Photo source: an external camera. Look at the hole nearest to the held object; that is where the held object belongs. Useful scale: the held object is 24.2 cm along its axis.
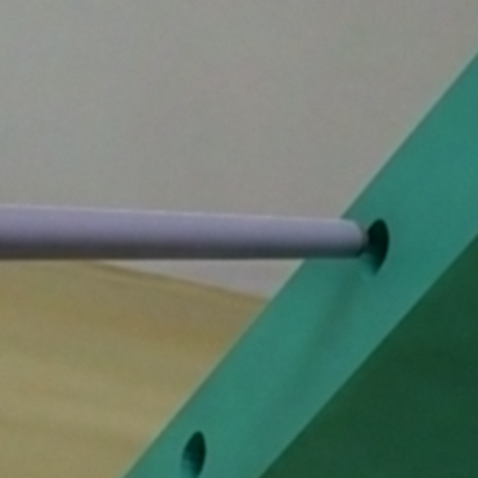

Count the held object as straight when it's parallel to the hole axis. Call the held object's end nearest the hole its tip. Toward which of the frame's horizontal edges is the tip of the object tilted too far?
Toward the top edge
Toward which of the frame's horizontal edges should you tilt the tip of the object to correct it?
Toward the bottom edge
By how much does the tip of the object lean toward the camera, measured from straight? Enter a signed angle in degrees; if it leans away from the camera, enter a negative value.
-19°
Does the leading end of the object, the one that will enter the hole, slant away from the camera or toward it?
away
